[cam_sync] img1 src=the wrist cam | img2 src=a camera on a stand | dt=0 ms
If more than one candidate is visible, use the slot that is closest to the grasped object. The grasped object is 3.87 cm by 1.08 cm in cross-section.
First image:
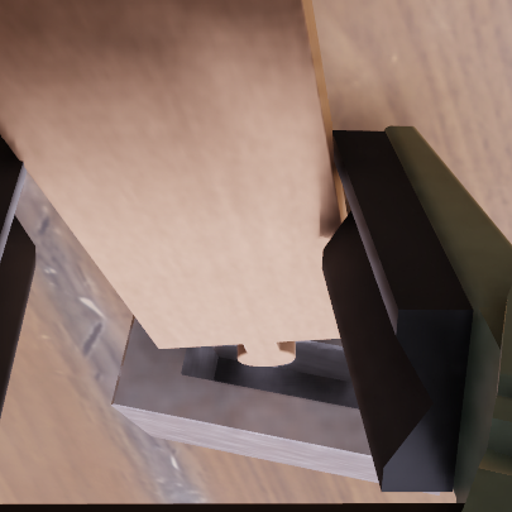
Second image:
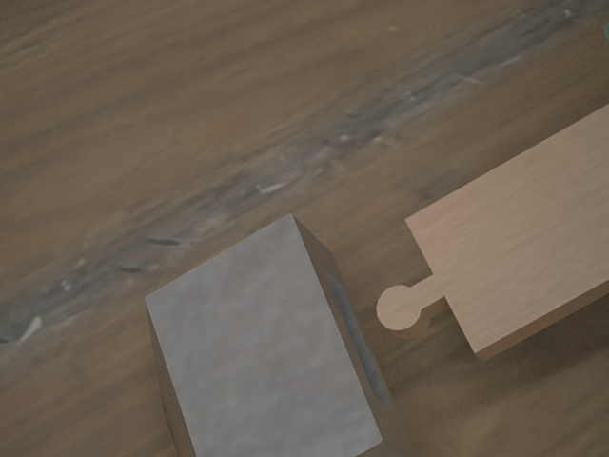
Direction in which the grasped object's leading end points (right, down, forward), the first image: [0.14, 0.49, 0.86]
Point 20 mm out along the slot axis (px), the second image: [427, 299]
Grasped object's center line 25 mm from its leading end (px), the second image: [472, 274]
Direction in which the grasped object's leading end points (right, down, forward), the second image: [-0.86, 0.49, 0.14]
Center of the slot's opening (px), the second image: [357, 338]
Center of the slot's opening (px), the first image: [279, 363]

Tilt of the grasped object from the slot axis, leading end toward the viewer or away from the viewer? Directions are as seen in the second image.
Toward

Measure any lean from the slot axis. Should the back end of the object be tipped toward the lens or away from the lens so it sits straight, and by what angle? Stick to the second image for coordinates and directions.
Toward the lens, 3.4°
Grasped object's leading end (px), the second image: [383, 323]
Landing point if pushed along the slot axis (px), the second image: [359, 336]
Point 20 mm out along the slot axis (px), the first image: [269, 342]
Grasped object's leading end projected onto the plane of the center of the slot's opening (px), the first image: [272, 347]
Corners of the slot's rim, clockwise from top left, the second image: [322, 266], [341, 285], [394, 413], [374, 396]
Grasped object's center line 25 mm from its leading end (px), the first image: [252, 302]

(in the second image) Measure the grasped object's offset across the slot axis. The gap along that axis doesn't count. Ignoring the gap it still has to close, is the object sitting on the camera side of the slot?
No

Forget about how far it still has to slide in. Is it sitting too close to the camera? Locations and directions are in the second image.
No

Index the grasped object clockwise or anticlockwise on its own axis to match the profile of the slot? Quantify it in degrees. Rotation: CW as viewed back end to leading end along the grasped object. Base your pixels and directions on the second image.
13.4° clockwise

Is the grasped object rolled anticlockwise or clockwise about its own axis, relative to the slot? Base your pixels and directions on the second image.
Anticlockwise
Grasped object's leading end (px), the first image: [269, 340]

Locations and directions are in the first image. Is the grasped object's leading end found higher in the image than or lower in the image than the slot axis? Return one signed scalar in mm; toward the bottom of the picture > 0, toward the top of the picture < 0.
-3.3

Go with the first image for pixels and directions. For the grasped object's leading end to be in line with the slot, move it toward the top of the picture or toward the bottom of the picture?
Down
